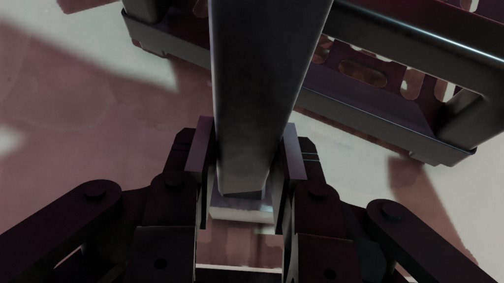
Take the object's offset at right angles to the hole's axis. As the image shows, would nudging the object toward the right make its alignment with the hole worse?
No
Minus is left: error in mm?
-2.5 mm
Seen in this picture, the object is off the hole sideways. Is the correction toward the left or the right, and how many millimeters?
Toward the right, 2.5 mm
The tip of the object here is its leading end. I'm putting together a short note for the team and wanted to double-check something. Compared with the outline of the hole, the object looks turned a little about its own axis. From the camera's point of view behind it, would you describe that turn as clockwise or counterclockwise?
Counterclockwise
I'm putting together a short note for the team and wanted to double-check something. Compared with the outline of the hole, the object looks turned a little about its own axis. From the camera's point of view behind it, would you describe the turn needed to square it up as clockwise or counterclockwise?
Clockwise
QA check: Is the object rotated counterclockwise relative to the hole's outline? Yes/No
Yes
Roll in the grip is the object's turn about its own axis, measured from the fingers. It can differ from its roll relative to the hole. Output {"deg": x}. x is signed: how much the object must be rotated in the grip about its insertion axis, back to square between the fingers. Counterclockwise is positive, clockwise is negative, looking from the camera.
{"deg": -9}
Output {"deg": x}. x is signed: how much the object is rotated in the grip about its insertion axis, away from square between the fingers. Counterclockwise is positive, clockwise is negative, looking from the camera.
{"deg": 9}
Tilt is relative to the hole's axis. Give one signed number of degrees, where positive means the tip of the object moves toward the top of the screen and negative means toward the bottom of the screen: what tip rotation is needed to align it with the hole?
4
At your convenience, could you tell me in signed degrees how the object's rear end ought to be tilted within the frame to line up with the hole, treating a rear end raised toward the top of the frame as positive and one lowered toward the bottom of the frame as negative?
-4°
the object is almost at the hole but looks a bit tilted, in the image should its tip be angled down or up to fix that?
its tip should be angled up.
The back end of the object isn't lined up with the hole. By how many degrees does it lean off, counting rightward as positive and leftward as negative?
+2°
